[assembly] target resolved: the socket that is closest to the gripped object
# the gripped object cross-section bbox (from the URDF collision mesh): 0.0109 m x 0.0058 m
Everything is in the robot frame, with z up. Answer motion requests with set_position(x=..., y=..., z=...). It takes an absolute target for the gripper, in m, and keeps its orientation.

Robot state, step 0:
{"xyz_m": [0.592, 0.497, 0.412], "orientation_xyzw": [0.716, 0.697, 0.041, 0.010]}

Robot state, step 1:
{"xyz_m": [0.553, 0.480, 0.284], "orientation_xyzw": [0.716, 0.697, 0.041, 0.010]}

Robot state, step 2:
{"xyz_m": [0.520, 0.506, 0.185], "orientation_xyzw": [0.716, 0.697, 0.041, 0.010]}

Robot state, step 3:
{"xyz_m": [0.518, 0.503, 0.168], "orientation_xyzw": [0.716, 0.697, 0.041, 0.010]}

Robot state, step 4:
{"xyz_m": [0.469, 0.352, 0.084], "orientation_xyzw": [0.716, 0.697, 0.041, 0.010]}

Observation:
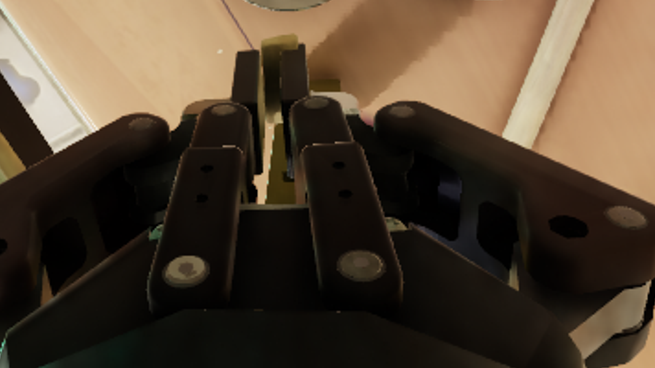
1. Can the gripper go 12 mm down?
set_position(x=0.469, y=0.352, z=0.072)
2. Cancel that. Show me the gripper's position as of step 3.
[0.518, 0.503, 0.168]
